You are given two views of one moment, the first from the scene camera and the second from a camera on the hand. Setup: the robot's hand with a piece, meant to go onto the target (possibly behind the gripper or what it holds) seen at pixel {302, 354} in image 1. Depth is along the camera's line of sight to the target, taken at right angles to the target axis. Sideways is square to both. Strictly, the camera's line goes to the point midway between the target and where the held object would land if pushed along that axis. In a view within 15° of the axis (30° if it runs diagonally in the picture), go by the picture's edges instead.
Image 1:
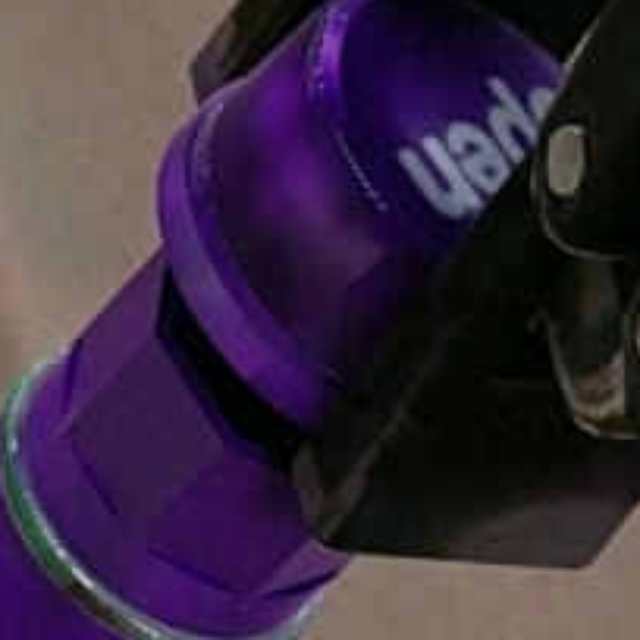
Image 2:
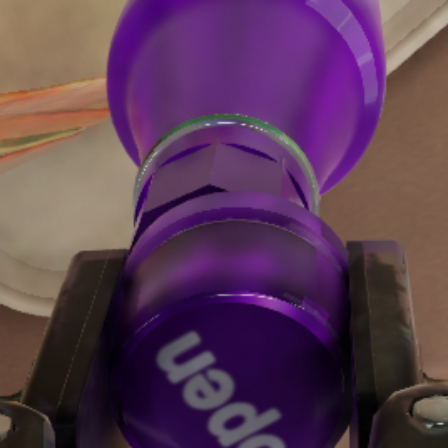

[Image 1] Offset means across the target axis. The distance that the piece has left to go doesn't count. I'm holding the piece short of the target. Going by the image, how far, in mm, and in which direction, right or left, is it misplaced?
2.0 mm, left

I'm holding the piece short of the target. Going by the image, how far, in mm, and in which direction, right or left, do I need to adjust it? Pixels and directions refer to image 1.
2.0 mm, right

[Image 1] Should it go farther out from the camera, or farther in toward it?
Farther in toward the camera, 2.8 mm.

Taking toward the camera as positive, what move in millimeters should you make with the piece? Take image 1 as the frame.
2.8 mm

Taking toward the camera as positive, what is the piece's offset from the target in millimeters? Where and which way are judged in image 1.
-2.8 mm

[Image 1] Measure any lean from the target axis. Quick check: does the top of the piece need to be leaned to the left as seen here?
Yes.

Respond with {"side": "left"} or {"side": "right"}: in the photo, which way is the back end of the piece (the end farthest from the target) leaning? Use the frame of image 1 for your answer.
{"side": "right"}

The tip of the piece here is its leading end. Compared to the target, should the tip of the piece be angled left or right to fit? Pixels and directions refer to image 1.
Right.

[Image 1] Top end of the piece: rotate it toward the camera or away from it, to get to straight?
Toward

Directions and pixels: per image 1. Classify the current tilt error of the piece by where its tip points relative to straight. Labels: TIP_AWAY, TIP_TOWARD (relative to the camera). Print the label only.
TIP_TOWARD
